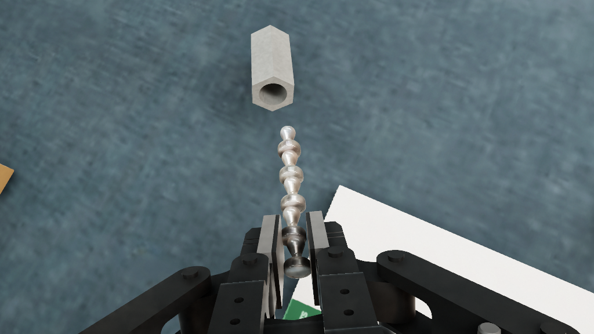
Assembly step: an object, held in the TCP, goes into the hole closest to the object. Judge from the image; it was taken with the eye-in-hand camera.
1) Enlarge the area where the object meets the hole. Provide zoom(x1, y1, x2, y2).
zoom(210, 60, 360, 210)
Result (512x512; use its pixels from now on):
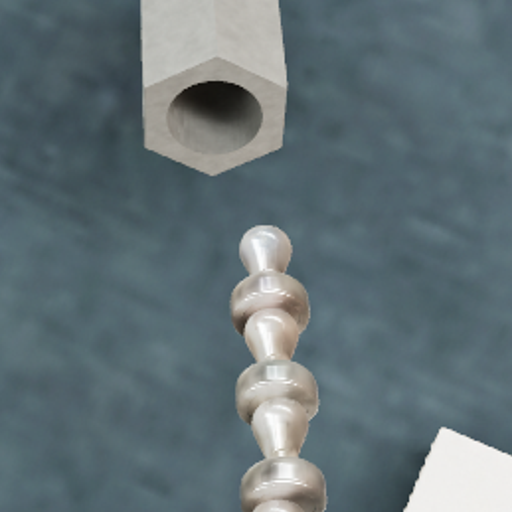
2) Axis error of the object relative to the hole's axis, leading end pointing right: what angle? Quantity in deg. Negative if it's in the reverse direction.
+1
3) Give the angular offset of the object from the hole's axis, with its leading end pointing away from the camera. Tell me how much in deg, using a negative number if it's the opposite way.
0
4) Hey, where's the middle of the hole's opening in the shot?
(214, 118)
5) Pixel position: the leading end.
(264, 237)
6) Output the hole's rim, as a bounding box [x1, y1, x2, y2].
[166, 80, 262, 154]
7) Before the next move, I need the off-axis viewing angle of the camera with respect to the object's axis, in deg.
46
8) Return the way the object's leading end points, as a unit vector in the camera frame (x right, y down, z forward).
[-0.06, -0.78, 0.63]
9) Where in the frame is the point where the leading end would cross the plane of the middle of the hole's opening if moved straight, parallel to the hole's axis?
(253, 116)
